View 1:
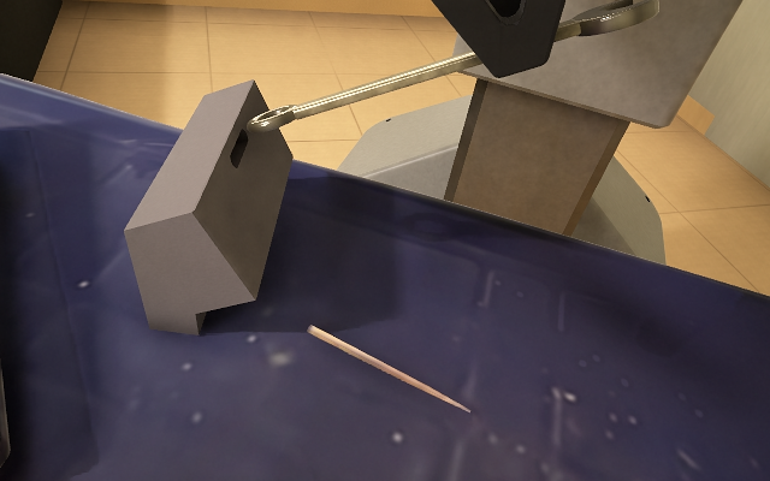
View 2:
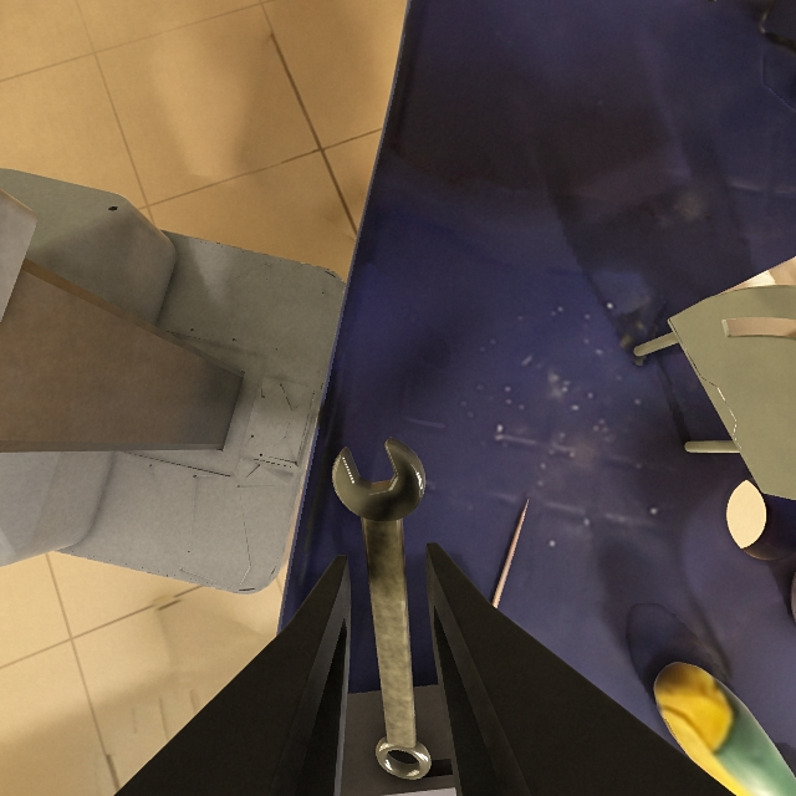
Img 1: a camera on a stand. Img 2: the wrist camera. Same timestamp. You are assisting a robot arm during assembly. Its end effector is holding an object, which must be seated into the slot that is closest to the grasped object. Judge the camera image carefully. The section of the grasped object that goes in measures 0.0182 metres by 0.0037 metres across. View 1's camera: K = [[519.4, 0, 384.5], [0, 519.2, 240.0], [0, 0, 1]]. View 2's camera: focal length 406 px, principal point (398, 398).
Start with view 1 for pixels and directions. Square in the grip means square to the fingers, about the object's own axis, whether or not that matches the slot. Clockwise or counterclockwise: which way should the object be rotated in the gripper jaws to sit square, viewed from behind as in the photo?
Counterclockwise

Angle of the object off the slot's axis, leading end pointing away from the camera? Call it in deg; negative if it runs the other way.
1

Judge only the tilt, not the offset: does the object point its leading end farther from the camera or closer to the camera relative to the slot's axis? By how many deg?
farther, 1°

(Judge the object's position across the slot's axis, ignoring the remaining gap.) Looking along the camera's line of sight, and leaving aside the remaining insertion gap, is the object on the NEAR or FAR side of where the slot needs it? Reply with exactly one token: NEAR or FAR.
FAR

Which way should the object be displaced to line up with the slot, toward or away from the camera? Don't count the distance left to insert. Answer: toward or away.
toward

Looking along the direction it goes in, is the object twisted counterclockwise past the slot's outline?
No.

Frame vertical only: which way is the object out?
Toward the top
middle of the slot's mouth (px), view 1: (239, 147)
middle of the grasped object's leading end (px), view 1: (249, 126)
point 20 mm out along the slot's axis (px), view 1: (297, 130)
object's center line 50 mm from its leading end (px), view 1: (395, 81)
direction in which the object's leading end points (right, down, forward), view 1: [-0.95, 0.22, 0.23]
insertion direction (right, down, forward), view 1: [-0.95, 0.23, 0.21]
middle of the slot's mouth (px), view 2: (431, 768)
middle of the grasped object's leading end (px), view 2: (404, 774)
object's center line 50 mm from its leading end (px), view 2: (395, 667)
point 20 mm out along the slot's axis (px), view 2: (427, 729)
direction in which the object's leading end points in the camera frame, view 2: [0.06, 0.94, 0.34]
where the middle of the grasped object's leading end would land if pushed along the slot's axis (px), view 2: (405, 778)
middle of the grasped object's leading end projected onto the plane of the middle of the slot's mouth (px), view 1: (242, 128)
